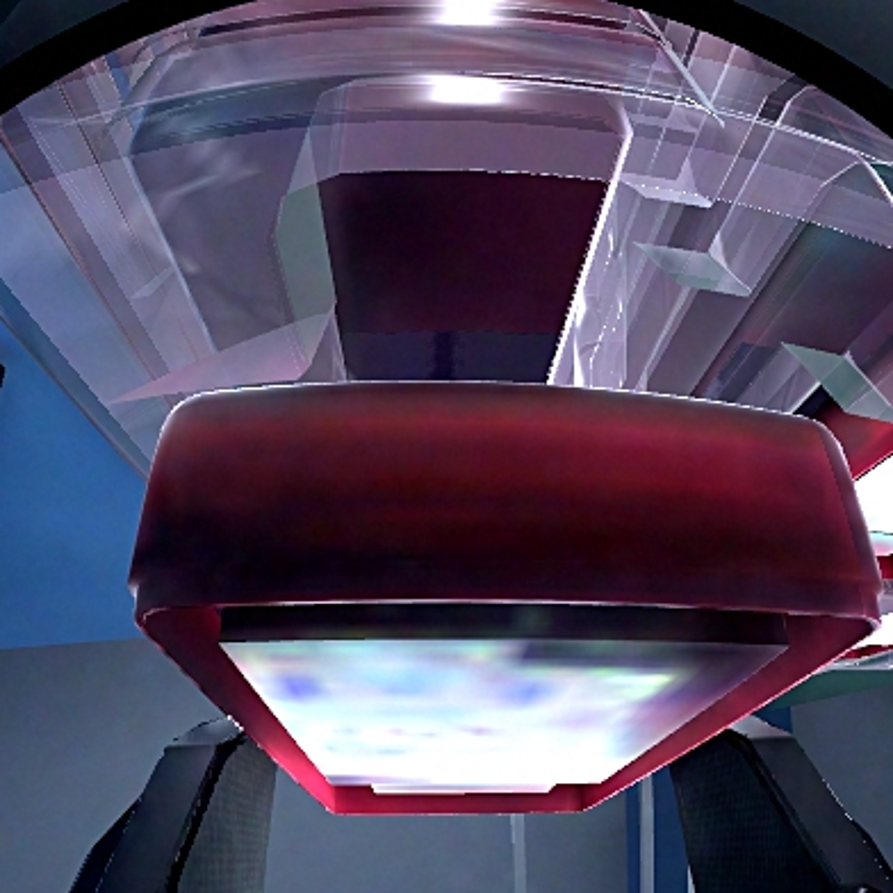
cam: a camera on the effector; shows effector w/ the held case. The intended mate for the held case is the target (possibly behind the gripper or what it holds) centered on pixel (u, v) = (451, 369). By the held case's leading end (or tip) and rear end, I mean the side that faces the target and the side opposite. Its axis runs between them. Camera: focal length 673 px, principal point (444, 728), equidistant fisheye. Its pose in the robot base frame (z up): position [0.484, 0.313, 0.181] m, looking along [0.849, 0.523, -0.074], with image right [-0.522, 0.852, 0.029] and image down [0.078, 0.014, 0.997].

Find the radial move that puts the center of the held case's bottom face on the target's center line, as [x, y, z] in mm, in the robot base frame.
[0.9, -1.9, 0.0]

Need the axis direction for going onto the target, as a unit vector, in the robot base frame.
[0.00, 0.00, -1.00]

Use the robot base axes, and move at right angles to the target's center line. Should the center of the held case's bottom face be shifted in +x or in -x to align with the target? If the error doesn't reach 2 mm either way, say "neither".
neither

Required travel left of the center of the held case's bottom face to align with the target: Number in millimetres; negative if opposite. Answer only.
2

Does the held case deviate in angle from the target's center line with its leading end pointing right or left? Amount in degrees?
0 degrees

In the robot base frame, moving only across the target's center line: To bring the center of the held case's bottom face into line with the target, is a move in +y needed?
No

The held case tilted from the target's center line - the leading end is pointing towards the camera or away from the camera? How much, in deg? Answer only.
Away, 10 degrees

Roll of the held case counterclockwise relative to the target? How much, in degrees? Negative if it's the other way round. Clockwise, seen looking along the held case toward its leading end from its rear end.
0

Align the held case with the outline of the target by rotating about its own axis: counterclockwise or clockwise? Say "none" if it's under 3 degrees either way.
none

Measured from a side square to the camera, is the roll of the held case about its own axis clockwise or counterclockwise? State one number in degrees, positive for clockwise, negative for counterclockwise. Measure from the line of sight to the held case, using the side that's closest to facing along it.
5

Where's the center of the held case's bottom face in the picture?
(474, 640)

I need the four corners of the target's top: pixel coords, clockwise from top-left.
(296, 106), (641, 116), (515, 496), (367, 498)

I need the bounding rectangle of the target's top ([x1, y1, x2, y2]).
[296, 106, 641, 498]

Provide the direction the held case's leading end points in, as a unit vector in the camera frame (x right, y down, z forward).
[-0.01, -0.97, 0.25]

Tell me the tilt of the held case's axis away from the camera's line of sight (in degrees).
68 degrees

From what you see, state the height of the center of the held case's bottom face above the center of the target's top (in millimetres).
49 mm

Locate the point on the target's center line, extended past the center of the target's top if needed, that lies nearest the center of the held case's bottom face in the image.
(461, 640)

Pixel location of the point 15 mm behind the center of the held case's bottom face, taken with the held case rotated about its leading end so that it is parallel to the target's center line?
(478, 739)

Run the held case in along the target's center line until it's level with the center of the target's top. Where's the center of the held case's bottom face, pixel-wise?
(463, 370)
